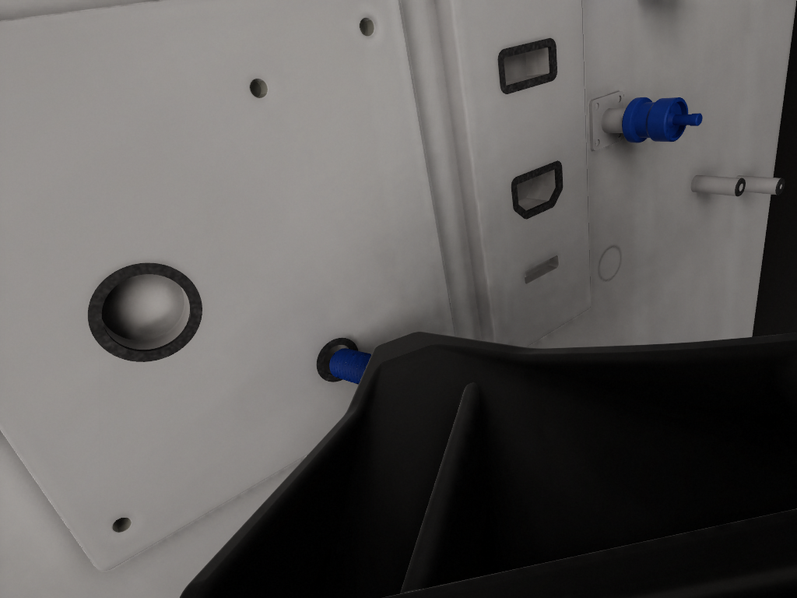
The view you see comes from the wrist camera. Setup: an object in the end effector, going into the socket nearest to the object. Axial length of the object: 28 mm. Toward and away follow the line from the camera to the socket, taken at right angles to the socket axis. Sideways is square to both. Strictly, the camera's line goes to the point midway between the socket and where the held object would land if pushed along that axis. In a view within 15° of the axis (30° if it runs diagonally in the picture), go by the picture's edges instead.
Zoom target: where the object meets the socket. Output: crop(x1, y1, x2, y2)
crop(300, 320, 400, 420)
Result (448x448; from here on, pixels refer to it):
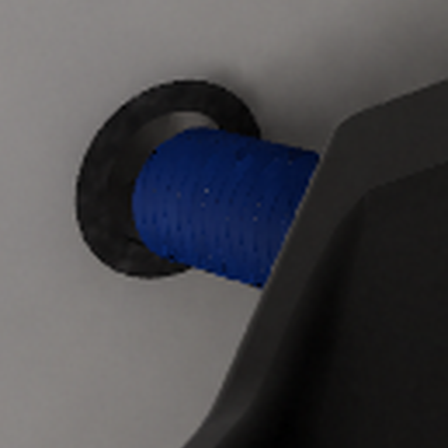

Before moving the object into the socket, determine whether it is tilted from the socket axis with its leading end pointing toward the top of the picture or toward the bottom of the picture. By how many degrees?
Down, 13°

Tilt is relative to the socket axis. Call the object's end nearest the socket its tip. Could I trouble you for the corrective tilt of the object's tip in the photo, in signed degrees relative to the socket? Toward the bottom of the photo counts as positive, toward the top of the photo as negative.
-13°

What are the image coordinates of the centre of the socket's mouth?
(172, 180)

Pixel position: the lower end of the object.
(189, 193)

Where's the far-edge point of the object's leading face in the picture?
(234, 228)

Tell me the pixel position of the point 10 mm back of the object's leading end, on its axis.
(287, 220)

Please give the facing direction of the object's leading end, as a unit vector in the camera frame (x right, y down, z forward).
[-0.64, -0.05, 0.77]

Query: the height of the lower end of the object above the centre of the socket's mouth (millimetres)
2.4 mm

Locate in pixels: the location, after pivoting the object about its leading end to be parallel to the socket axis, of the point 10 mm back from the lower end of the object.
(271, 259)

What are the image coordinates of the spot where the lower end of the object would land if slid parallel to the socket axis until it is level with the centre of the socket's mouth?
(171, 178)
